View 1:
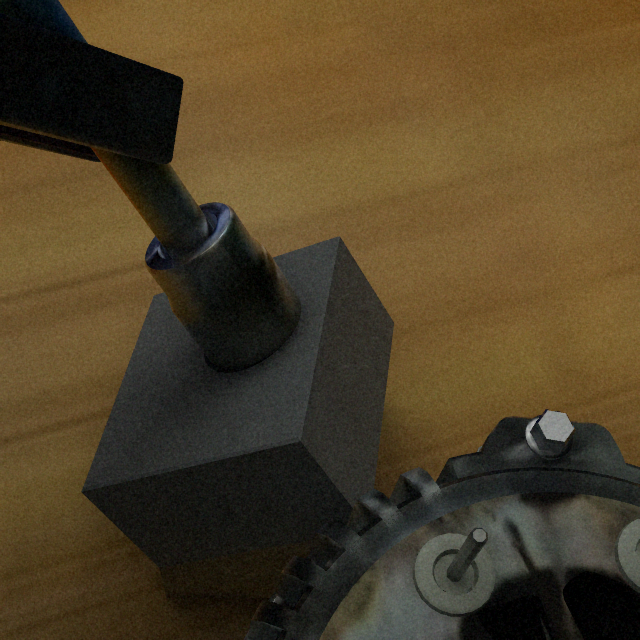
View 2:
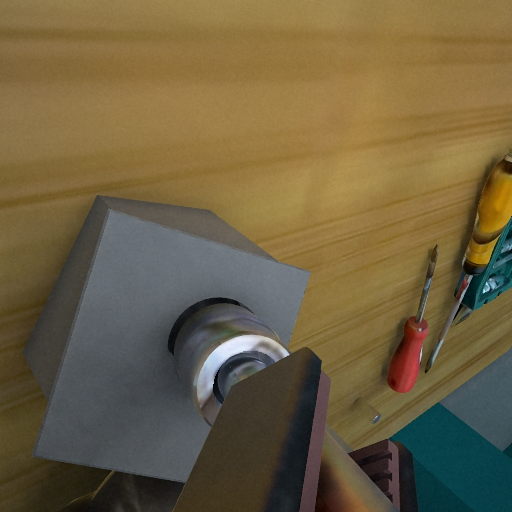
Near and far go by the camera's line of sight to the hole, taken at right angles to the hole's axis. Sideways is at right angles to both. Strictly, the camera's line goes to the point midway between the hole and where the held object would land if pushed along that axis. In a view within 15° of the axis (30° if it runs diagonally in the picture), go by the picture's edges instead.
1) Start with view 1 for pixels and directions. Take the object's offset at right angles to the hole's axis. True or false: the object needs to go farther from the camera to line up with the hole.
True
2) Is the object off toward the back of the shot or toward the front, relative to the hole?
Toward the front
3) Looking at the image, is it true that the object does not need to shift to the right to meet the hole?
Yes
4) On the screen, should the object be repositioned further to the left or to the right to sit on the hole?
It should be repositioned further to the left.
